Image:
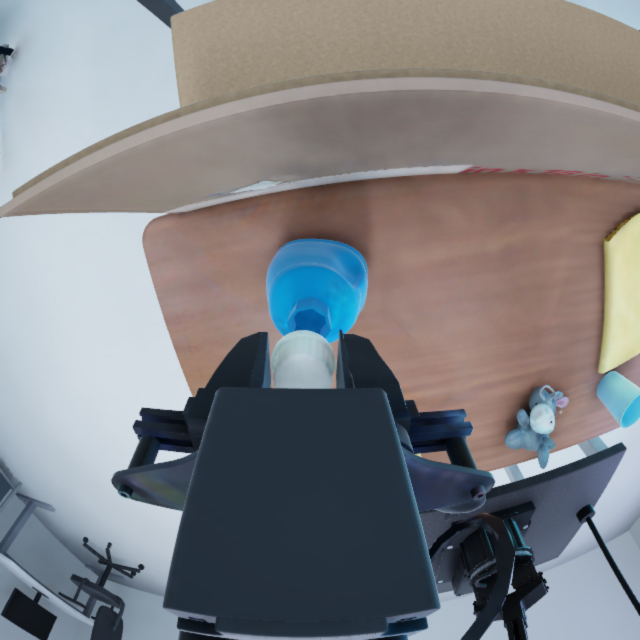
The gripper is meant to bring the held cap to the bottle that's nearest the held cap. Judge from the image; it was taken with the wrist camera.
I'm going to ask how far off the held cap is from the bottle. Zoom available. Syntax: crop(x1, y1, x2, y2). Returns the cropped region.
crop(230, 290, 380, 440)
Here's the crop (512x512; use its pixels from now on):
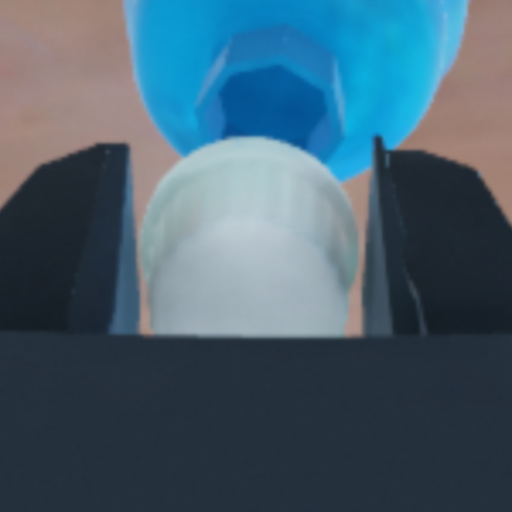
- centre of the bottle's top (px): (269, 125)
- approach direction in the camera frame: [0.03, -0.38, 0.92]
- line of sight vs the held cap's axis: 19°
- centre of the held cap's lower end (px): (249, 237)
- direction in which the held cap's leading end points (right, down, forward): [-0.04, -0.20, 0.98]

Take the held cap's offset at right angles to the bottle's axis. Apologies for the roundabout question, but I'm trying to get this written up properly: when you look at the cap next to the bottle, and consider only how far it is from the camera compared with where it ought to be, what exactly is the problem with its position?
It's too far from the camera

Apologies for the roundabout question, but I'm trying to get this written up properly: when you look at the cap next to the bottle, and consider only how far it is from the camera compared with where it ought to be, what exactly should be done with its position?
Move it closer to the camera

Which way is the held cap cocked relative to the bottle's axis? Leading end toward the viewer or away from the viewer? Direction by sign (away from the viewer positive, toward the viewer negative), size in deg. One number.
11

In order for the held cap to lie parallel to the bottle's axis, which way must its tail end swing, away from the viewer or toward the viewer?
away
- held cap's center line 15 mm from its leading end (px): (248, 282)
